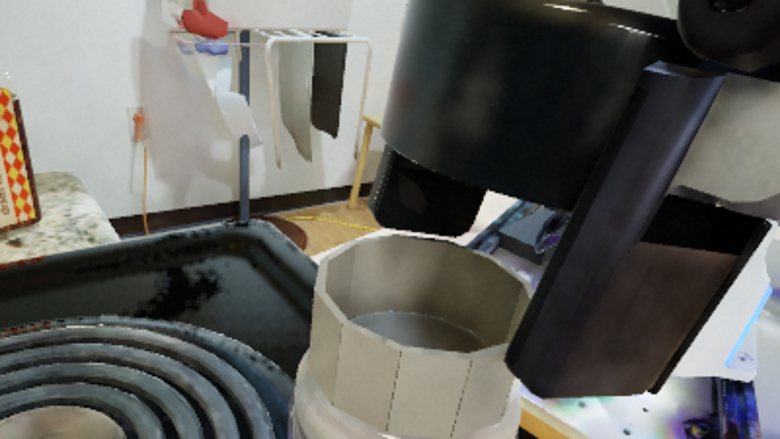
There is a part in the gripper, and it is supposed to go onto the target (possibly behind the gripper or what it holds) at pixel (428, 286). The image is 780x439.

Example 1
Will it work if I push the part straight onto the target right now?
No. Swing the part's top 4.6 degrees to the left and 3.7 degrees nearer to the camera, pivoting on its bottom. Move the part 10 mm to the left. Then slide it straight on.
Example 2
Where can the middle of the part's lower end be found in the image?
(524, 167)
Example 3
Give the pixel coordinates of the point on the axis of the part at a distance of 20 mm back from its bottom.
(577, 20)
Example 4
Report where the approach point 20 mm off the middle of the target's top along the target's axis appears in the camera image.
(450, 176)
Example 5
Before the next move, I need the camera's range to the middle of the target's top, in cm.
9.6 cm
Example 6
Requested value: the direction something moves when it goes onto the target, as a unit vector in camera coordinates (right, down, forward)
[-0.10, 0.85, 0.52]
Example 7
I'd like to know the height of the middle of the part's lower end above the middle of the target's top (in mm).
23 mm
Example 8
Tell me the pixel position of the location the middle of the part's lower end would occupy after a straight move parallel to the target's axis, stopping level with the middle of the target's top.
(488, 299)
